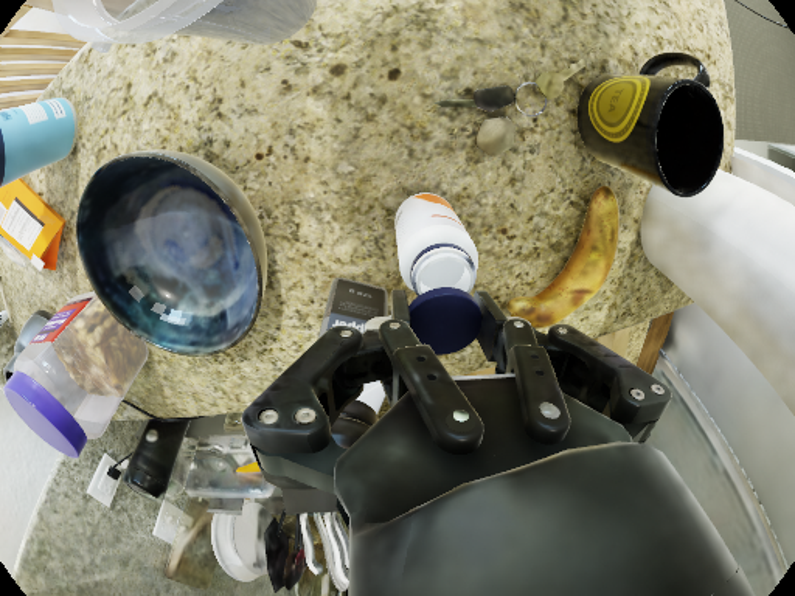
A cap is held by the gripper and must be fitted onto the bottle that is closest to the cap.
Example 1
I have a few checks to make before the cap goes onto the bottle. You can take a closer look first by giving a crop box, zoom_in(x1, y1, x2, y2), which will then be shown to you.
zoom_in(380, 220, 540, 380)
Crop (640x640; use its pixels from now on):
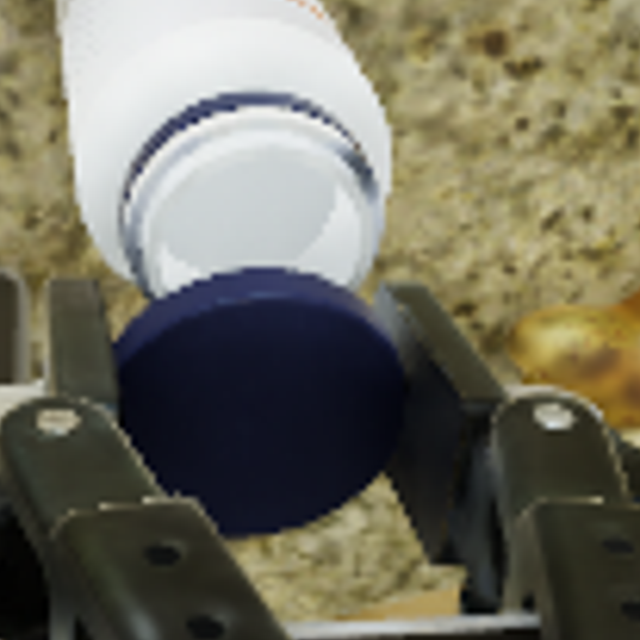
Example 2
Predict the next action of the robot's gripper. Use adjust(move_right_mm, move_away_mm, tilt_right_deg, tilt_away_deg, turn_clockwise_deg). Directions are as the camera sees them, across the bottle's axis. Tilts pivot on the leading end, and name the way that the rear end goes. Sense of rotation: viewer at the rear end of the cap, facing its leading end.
adjust(7.0, -1.9, 1, -1, 0)
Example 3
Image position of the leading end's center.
[248, 395]
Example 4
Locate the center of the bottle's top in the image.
[261, 249]
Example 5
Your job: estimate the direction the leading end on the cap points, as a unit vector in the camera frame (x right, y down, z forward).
[-0.04, -0.57, 0.82]
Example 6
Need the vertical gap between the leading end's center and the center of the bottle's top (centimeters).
2.84
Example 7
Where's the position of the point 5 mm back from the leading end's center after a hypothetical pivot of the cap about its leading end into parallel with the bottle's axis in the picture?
[254, 420]
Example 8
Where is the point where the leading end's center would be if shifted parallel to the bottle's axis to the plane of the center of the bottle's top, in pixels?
[216, 274]
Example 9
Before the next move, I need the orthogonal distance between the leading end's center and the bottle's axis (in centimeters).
0.73
